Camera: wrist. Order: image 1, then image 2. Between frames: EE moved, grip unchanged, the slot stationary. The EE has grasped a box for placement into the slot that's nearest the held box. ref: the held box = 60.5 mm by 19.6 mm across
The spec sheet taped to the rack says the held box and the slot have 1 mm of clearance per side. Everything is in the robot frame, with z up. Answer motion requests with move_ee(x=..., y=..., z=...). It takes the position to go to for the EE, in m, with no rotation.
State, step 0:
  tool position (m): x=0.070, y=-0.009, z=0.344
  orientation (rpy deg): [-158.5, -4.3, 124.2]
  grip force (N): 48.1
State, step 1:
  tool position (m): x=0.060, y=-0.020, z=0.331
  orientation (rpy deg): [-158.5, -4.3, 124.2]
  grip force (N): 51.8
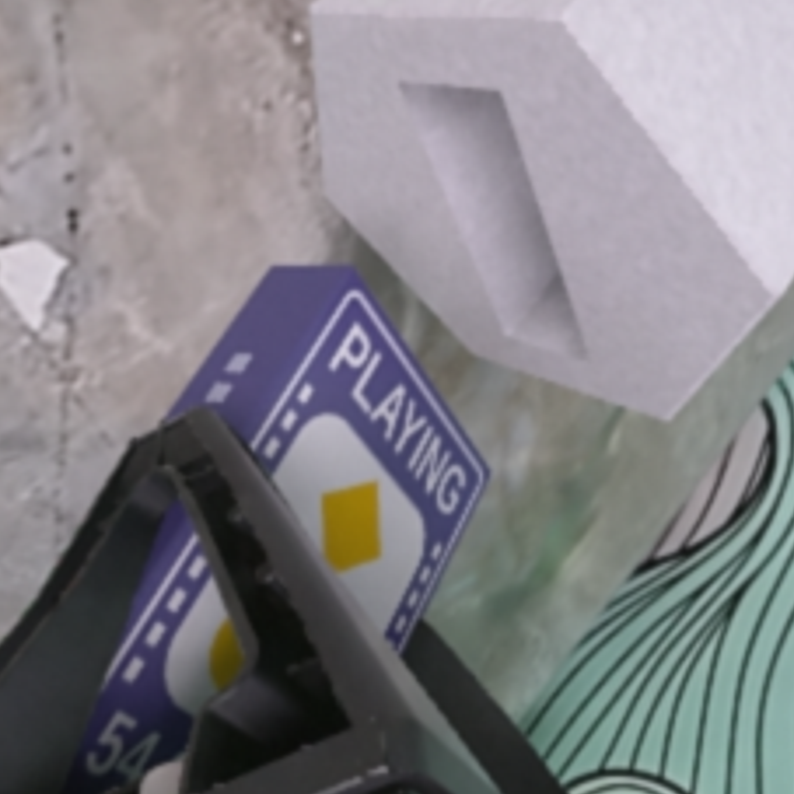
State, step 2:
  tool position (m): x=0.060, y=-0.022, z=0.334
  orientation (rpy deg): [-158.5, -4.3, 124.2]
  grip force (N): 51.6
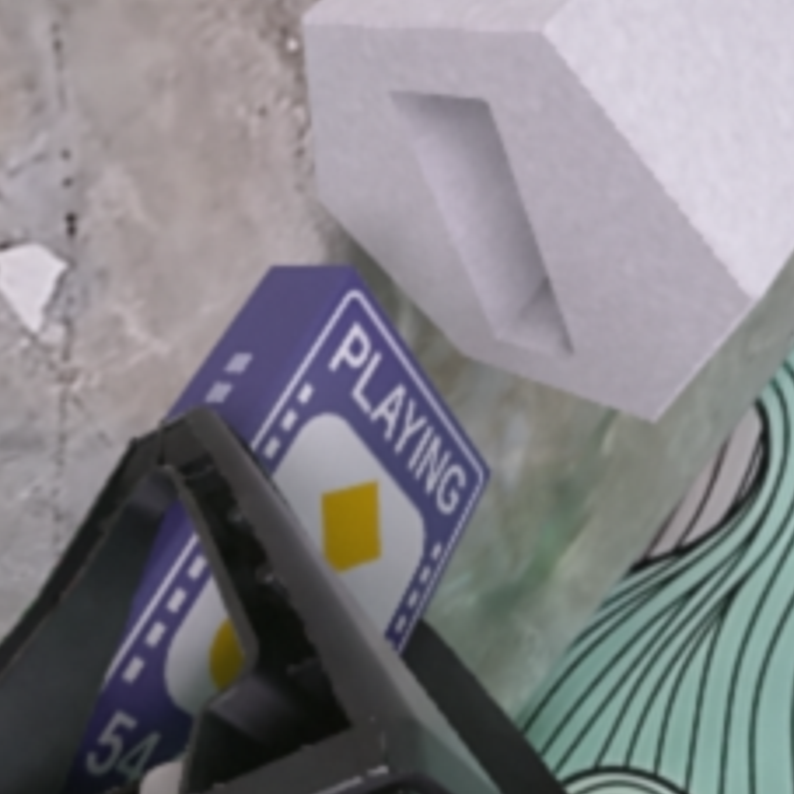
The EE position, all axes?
x=0.060, y=-0.022, z=0.334
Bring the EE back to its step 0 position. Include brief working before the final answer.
Now at x=0.060, y=-0.022, z=0.334
Move by x=0.010, y=0.013, z=0.010
x: 0.060 + 0.010 = 0.070
y: -0.022 + 0.013 = -0.009
z: 0.334 + 0.010 = 0.344
Final answer: move_ee(x=0.070, y=-0.009, z=0.344)
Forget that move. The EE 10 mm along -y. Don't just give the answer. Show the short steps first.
Now at x=0.060, y=-0.022, z=0.334
Move by x=0.000, y=-0.010, z=0.000
x: 0.060 + 0.000 = 0.060
y: -0.022 - 0.010 = -0.032
z: 0.334 + 0.000 = 0.334
Final answer: move_ee(x=0.060, y=-0.032, z=0.334)
